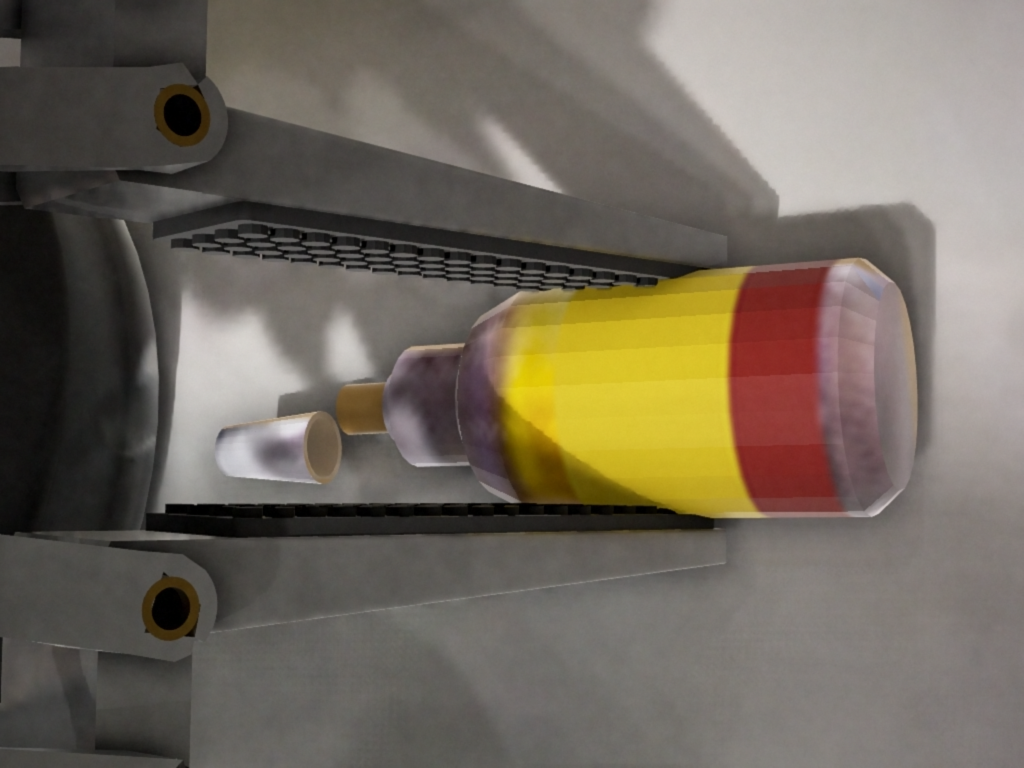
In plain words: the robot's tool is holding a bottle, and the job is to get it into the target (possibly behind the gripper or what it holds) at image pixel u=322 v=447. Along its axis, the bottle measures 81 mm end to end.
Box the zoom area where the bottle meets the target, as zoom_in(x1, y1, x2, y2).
zoom_in(230, 240, 550, 560)
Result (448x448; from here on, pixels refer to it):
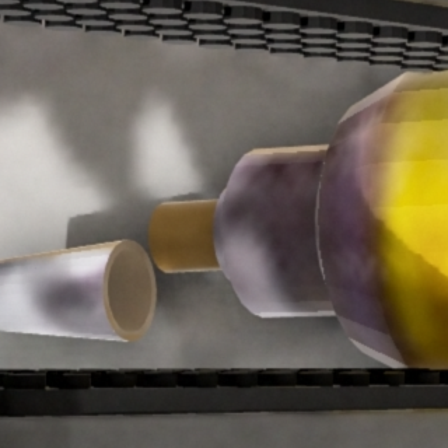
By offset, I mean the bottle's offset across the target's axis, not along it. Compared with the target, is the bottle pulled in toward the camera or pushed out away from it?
Pushed out
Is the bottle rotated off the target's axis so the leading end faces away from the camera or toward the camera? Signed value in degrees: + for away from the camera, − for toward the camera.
1.4
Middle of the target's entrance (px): [129, 290]
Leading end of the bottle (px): [166, 237]
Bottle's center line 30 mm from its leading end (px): [423, 226]
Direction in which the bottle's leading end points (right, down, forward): [-0.90, 0.04, 0.43]
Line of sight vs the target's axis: 58.8°
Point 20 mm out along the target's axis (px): [300, 284]
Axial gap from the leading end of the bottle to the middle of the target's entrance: 2.7 mm
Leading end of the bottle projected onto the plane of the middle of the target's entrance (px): [145, 238]
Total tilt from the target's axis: 1.4°
